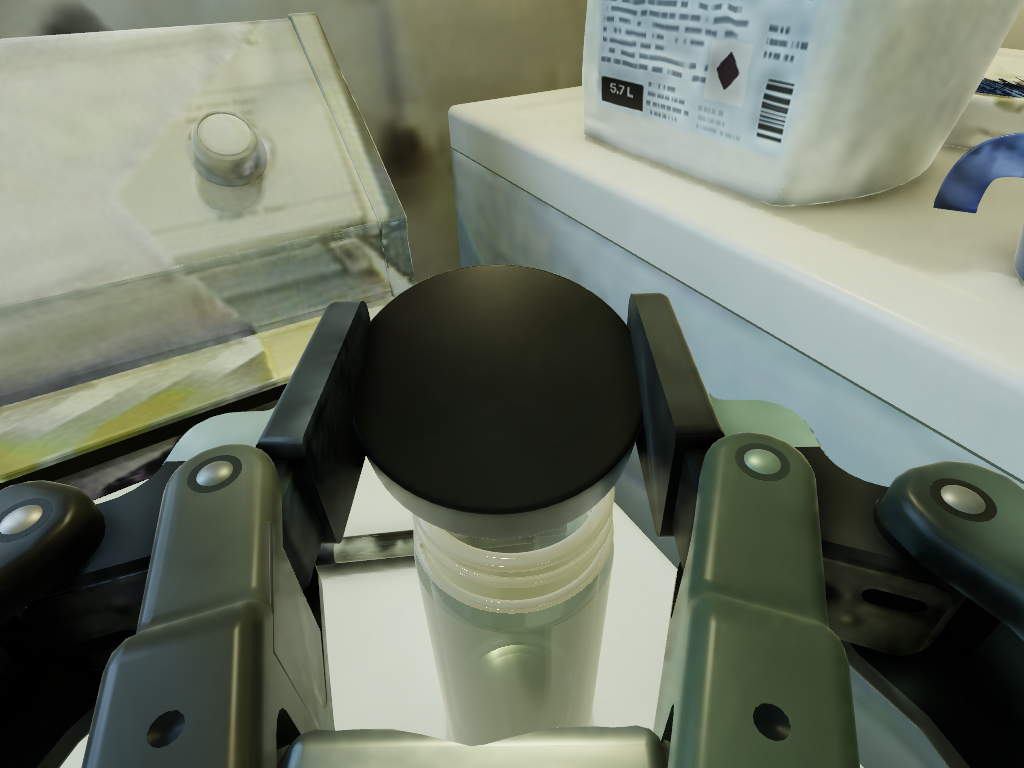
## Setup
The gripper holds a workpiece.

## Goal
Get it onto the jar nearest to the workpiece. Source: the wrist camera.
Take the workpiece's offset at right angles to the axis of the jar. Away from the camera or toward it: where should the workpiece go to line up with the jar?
Away from it
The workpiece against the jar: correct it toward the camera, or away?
away
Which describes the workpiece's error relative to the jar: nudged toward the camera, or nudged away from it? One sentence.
It's nudged toward the camera.
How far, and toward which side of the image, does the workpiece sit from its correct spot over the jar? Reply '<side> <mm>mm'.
left 2mm
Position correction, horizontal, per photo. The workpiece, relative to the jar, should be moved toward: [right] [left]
Right
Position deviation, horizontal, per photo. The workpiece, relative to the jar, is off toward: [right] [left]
Left
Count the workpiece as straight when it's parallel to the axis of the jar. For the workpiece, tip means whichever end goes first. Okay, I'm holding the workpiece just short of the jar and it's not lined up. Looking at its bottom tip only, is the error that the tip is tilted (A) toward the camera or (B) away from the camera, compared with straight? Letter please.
B
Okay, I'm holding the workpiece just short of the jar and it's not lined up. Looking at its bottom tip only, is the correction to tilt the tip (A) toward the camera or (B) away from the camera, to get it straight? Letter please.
A
